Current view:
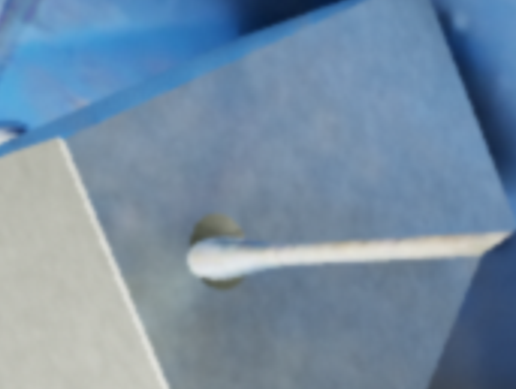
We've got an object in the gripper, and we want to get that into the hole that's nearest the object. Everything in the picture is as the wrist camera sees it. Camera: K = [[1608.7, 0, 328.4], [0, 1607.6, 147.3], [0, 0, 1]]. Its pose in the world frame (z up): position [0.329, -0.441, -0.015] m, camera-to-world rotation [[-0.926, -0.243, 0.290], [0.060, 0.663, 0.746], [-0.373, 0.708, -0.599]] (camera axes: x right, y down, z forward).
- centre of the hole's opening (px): [220, 251]
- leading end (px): [194, 259]
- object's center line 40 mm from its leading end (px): [462, 245]
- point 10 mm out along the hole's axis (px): [280, 237]
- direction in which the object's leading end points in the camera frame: [-0.69, 0.08, 0.72]
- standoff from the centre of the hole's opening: 1.3 mm
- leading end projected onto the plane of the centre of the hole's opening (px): [187, 260]
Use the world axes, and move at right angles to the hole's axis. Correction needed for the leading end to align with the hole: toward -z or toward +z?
-z
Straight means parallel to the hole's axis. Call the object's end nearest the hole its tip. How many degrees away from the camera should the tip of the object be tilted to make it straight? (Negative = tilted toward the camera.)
-4°
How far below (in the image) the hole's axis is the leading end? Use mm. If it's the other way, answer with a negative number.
+0.2
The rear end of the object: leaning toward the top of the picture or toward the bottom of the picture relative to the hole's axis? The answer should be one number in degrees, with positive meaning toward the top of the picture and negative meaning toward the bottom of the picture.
-6
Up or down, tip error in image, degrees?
Up 6°
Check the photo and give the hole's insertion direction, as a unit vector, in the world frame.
[0.81, 0.59, 0.00]
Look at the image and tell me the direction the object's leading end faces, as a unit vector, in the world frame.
[0.82, 0.55, -0.12]
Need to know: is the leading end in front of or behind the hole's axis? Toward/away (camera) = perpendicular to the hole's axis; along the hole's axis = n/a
in front
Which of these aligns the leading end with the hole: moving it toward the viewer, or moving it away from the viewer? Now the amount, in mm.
away, 5.1 mm
